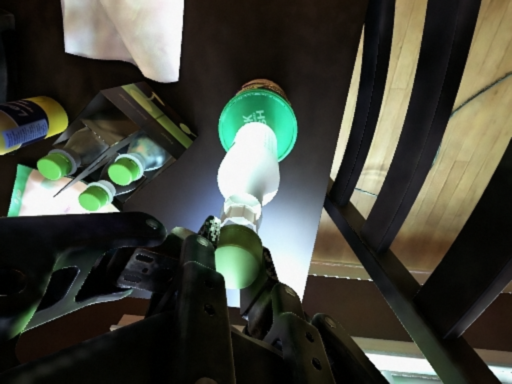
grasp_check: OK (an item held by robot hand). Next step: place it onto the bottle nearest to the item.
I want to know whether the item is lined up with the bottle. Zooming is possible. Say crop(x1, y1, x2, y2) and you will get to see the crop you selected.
crop(190, 200, 290, 300)
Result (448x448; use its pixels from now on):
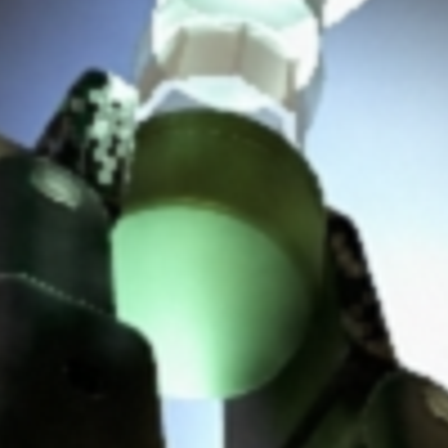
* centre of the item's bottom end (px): (206, 210)
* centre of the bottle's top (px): (214, 147)
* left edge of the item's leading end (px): (87, 187)
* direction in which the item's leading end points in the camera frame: [0.05, -0.42, 0.91]
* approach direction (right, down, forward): [0.06, -0.48, 0.87]
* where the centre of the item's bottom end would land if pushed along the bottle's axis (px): (218, 149)

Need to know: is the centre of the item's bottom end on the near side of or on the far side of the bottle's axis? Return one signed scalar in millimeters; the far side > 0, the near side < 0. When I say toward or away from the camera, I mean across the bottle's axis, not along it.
0.1
